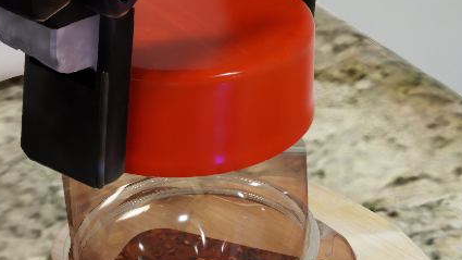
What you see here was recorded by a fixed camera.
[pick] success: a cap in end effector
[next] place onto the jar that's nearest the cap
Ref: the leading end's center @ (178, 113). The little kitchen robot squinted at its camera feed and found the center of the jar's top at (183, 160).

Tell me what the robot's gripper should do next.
Swing the cap's upper end 5 degrees left and 6 degrees toward the camera, pivoting on its leading end. Move the cap 8 mm toward the camera. Then push it straight on.
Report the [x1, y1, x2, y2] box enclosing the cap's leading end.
[43, 56, 314, 178]
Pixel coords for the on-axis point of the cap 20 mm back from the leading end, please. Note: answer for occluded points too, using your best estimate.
(177, 24)
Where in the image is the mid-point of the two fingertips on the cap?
(168, 131)
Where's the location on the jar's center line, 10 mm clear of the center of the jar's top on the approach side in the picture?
(179, 118)
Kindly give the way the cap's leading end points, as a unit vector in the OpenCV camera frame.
[-0.01, 0.89, 0.46]
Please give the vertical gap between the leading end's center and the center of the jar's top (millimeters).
6 mm
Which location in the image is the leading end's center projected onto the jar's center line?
(181, 134)
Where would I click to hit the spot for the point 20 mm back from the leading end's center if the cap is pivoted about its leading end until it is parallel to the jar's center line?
(170, 29)
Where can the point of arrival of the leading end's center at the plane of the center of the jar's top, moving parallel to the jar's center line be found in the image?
(180, 139)
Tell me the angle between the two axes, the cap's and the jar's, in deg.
7 degrees
